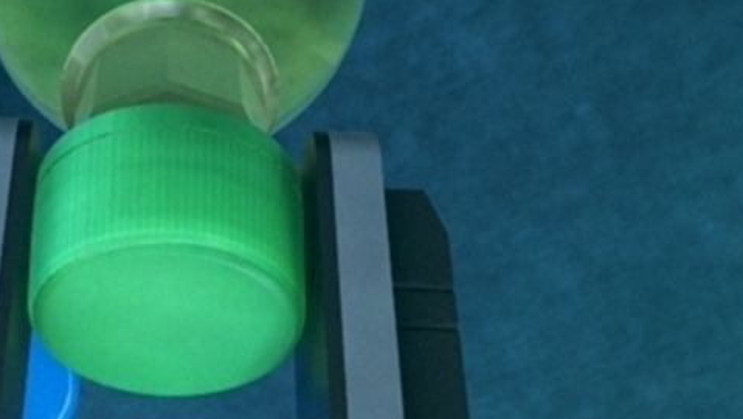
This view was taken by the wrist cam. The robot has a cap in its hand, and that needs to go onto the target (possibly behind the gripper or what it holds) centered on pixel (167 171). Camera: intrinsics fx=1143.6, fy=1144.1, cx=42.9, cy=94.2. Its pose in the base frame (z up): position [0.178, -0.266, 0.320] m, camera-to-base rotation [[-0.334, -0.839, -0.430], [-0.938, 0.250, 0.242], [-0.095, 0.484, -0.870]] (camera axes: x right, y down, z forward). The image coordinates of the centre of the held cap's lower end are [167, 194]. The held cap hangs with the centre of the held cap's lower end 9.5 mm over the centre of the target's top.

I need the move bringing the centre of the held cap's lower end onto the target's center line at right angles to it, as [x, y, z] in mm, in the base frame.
[-2.8, 0.7, 0.0]
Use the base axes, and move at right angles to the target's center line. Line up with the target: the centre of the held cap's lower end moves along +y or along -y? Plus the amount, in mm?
0.7 mm +y
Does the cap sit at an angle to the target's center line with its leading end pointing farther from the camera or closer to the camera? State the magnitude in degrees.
15° closer
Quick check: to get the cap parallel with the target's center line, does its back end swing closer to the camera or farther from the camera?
Closer
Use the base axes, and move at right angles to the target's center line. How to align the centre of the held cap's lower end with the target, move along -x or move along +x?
-x
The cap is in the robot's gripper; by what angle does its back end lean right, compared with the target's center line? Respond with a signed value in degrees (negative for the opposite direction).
-1
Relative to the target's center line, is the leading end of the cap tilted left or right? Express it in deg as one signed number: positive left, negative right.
-1
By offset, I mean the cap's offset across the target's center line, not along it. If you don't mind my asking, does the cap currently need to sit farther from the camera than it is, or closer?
farther
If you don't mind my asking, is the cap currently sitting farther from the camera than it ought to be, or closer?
closer
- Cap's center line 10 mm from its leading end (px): [165, 263]
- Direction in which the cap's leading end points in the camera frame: [0.09, -0.70, 0.71]
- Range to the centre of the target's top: 14.4 cm
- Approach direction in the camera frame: [0.10, -0.48, 0.87]
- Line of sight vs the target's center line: 33°
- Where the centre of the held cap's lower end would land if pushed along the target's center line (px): [167, 151]
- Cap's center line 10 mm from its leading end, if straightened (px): [167, 246]
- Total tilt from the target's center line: 15°
